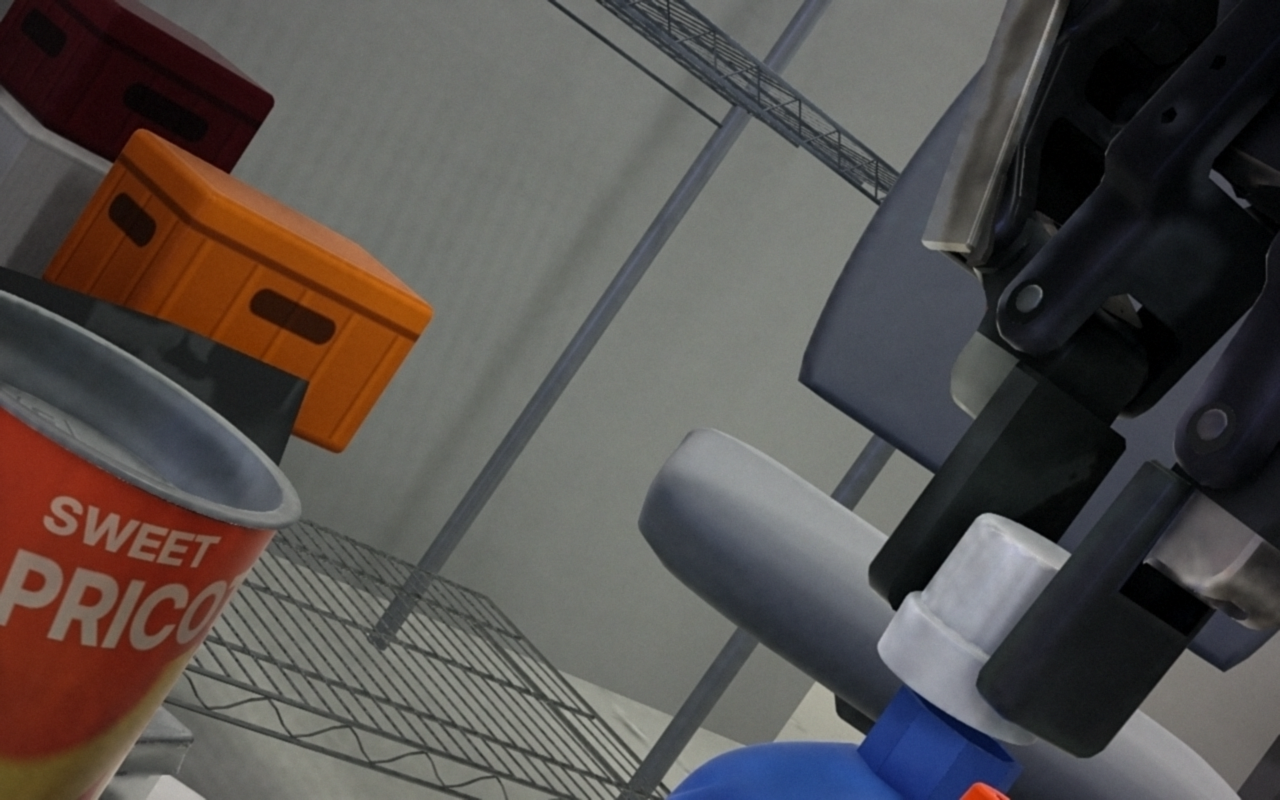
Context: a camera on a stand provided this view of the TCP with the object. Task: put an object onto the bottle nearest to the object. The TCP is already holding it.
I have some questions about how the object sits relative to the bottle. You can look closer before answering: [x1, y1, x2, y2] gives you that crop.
[680, 350, 1080, 750]
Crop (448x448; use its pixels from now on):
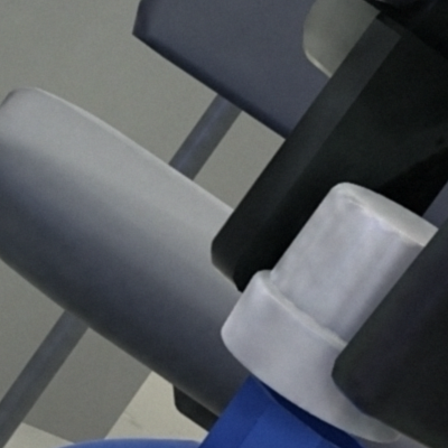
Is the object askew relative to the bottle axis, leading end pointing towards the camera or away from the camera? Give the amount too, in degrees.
6.9° away
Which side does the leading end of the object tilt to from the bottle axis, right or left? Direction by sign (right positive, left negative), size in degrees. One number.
3.4
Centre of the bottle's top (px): (317,420)
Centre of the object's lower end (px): (307,385)
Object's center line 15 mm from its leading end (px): (371,281)
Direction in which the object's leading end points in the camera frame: [-0.48, 0.86, 0.19]
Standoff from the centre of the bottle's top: 3 mm
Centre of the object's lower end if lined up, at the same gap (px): (331,401)
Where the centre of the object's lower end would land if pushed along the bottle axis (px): (294,404)
